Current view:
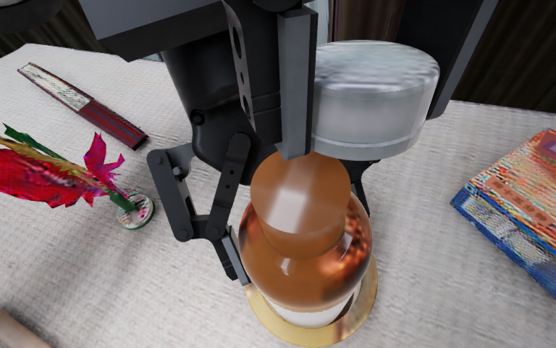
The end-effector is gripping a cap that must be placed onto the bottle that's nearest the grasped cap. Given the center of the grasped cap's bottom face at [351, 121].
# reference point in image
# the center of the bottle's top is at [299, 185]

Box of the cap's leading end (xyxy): [288, 93, 420, 161]
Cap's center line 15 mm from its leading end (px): [358, 75]
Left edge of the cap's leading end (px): [288, 120]
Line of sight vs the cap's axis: 59°
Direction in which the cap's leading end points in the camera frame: [0.06, 0.74, 0.67]
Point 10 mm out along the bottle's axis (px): [296, 168]
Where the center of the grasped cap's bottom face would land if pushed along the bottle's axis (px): [348, 145]
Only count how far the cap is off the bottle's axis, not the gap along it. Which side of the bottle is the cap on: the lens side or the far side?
the far side
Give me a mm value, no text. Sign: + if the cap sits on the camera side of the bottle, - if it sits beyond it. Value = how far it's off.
-17.1
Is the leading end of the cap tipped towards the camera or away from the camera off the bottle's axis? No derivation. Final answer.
Towards
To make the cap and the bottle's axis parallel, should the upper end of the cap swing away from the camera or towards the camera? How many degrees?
Towards, 15°
